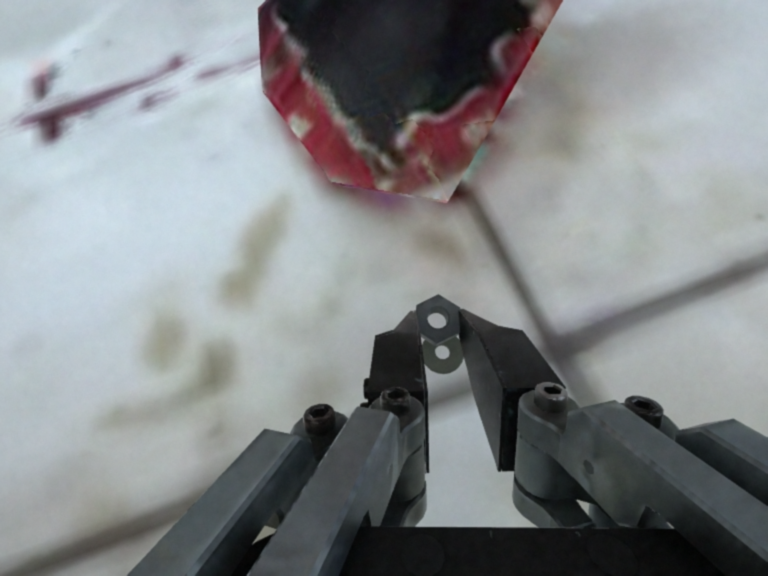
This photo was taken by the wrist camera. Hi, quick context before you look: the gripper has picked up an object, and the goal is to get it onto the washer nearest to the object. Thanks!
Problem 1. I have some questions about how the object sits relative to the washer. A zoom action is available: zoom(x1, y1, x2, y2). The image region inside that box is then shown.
zoom(350, 270, 520, 440)
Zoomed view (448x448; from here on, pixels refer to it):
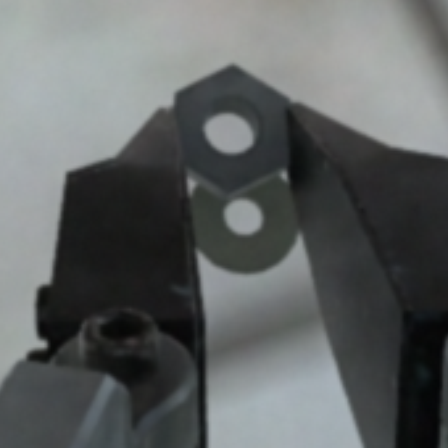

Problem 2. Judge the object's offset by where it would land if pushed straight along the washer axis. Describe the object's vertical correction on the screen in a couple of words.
Move it down

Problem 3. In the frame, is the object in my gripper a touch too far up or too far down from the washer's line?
up

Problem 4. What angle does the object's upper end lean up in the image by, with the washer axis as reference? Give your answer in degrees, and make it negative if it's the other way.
-4
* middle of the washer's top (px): [244, 215]
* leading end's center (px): [227, 139]
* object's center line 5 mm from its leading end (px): [229, 131]
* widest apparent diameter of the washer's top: 116 px
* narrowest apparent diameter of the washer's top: 110 px
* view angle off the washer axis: 13°
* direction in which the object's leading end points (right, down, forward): [0.06, 0.30, 0.95]

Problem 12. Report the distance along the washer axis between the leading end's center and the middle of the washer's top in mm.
Hard to tell from nearly end-on: about 0 to 15 mm. A look from the side would help.
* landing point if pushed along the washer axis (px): [222, 154]
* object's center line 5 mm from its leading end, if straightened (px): [230, 128]
